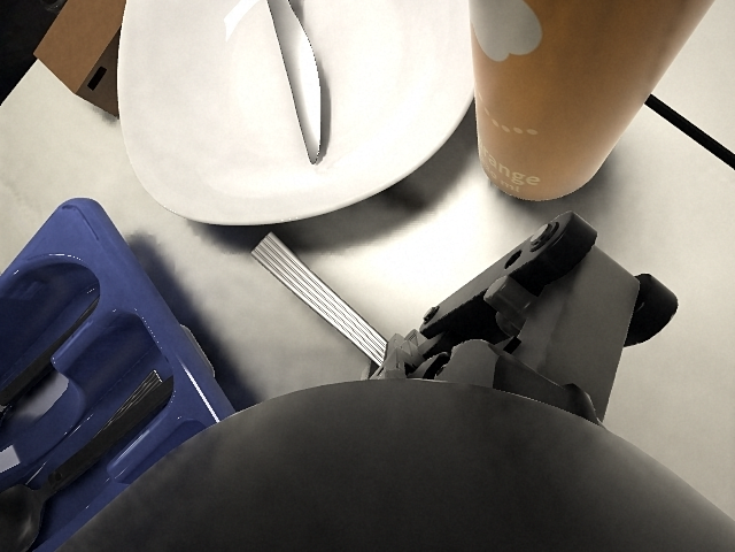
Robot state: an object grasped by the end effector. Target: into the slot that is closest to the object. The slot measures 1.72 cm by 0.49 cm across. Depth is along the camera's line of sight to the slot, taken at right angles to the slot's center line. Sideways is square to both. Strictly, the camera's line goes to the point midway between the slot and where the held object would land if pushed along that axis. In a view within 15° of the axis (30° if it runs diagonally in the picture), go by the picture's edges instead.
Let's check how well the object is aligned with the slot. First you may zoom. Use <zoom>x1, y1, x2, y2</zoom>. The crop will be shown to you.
<zoom>0, 0, 450, 450</zoom>
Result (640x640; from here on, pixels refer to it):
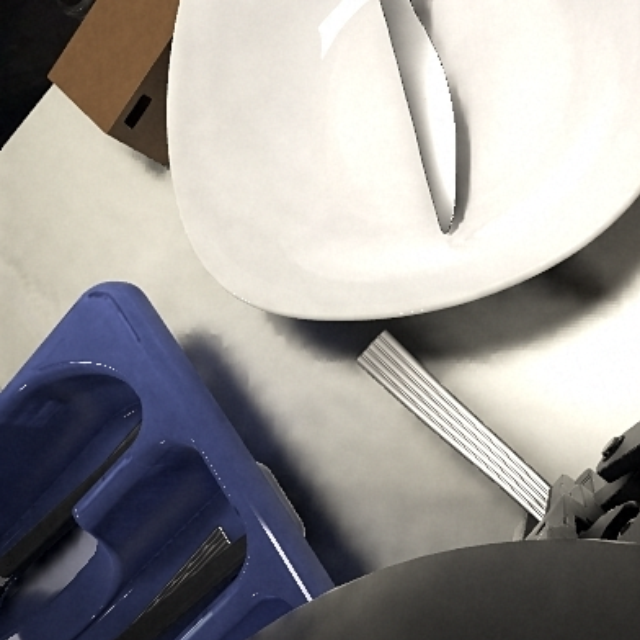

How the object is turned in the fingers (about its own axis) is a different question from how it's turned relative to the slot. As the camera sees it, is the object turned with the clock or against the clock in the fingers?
with

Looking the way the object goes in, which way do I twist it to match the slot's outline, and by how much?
Counterclockwise, 12.3°

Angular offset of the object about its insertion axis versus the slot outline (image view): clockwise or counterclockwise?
clockwise

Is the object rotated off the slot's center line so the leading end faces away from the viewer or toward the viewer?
away

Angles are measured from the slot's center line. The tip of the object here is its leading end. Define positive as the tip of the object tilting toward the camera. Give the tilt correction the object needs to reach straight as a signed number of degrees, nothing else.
3.5

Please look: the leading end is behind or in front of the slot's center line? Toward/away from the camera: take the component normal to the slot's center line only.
in front

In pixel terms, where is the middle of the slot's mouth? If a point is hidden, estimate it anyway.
(137, 111)

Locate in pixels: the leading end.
(370, 345)

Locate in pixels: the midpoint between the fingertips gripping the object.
(567, 522)

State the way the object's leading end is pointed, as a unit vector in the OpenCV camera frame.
[-0.71, -0.60, 0.36]

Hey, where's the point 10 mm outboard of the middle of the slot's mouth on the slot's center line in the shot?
(148, 122)

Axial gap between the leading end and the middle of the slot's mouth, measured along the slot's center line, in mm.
178 mm

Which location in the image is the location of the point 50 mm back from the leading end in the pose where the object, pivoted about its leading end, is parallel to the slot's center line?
(468, 437)

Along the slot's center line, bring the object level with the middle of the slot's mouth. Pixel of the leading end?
(117, 107)
